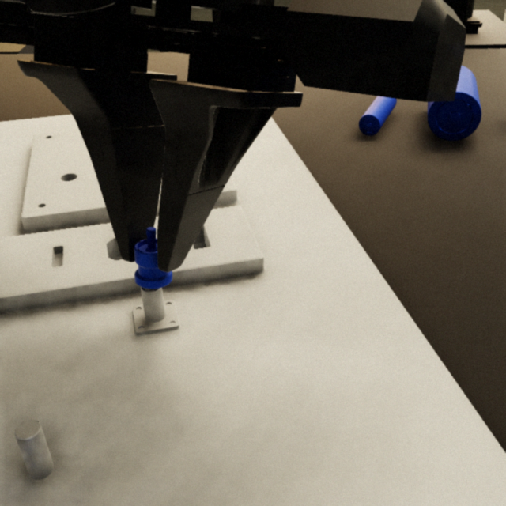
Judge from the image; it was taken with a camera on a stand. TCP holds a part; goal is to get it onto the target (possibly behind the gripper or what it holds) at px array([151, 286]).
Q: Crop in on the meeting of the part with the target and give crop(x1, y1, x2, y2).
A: crop(110, 220, 220, 330)
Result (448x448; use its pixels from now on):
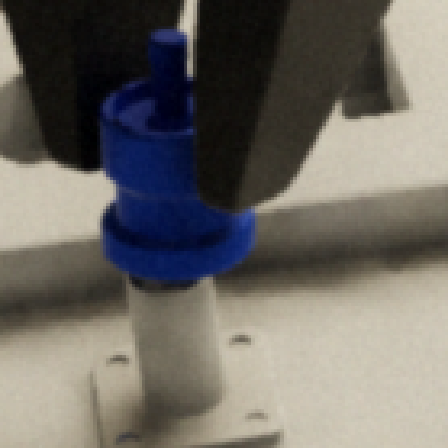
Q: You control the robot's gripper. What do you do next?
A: Tilt the part's top 4 degrees left and 6 degrees towards the camera, pivoting on its lower end. Move the part 1 mm left and 1 mm away from the camera. Then guide it straight on.
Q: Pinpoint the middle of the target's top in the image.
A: (167, 270)
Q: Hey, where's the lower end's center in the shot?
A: (179, 244)
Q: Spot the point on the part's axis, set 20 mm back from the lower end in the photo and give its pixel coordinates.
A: (168, 56)
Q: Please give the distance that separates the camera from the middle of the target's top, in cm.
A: 24.6 cm
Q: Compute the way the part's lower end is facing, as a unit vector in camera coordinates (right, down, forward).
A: [-0.03, 0.89, 0.46]
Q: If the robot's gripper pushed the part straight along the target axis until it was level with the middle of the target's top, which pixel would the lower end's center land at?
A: (183, 273)
